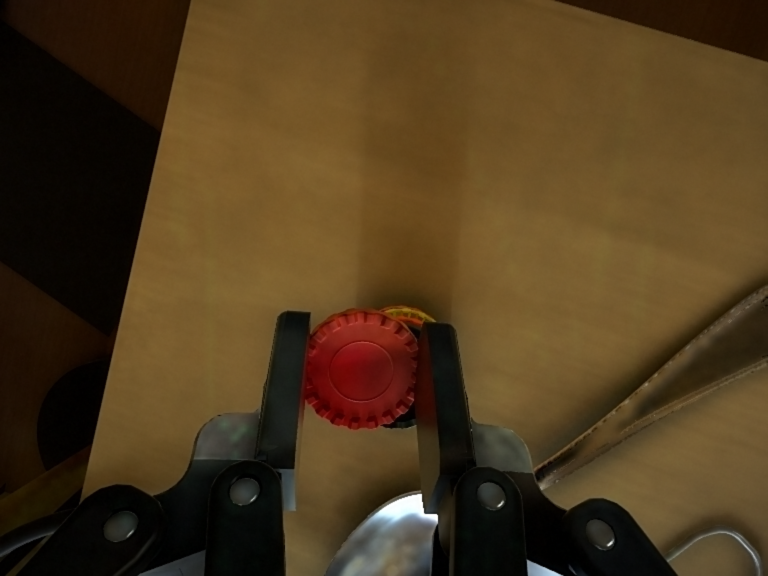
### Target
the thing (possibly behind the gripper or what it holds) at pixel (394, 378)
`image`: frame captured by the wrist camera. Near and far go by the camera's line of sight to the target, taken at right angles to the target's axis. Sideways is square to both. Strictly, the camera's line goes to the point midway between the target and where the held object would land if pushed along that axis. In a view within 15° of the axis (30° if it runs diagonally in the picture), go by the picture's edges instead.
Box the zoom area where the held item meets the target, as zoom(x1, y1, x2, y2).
zoom(230, 220, 500, 490)
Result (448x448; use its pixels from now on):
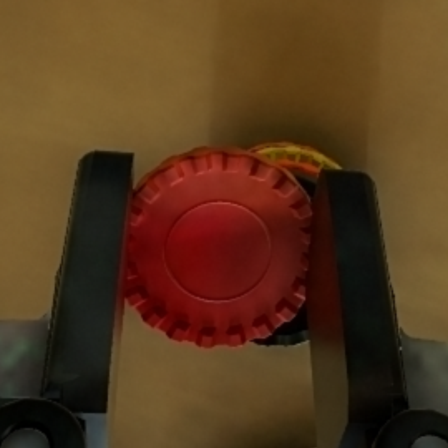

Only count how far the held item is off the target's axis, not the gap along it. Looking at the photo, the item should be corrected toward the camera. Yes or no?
No

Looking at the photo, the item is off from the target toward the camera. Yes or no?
Yes

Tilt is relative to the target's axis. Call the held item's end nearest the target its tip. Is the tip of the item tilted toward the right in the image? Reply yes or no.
no

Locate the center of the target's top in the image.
(273, 262)

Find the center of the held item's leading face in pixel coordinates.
(218, 241)

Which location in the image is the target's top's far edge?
(240, 341)

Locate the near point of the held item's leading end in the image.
(254, 150)

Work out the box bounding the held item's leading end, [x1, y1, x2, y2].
[116, 145, 317, 333]

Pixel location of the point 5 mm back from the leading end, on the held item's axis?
(219, 254)

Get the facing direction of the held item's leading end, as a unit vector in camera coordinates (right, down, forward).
[-0.08, -0.24, 0.97]

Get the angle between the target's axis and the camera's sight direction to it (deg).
20°

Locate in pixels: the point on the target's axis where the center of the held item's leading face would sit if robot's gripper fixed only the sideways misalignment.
(264, 292)

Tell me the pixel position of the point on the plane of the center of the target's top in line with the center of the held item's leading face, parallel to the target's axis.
(231, 216)
